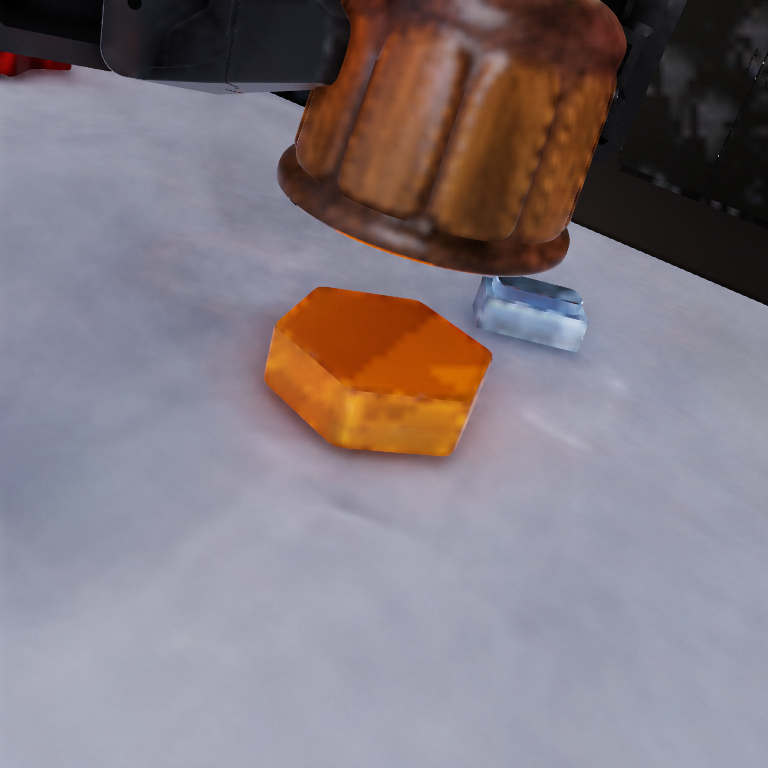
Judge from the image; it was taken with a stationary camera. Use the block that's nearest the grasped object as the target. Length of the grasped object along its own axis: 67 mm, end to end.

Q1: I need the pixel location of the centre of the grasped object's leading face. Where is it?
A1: [422, 211]
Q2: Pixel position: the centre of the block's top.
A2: [388, 338]
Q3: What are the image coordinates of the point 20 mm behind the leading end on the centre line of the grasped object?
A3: [451, 117]
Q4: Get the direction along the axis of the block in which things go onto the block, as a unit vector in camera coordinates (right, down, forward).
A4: [-0.25, 0.83, 0.50]
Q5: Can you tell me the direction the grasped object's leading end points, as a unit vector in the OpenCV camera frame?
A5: [-0.26, 0.82, 0.50]
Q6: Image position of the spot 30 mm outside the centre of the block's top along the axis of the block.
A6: [425, 214]
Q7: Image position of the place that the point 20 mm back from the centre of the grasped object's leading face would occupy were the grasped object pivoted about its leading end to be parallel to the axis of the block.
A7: [450, 117]
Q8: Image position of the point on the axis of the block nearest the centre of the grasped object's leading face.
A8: [424, 217]
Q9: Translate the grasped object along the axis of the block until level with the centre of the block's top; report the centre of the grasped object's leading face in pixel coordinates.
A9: [387, 330]
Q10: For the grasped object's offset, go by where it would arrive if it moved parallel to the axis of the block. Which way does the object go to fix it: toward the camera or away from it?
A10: Toward the camera, 3.5 mm.
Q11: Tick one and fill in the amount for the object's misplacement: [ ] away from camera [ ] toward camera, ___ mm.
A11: Away from camera, 3.5 mm
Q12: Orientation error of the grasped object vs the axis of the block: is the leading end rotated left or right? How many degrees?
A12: 1° left
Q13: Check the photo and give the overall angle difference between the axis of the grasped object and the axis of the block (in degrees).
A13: 1
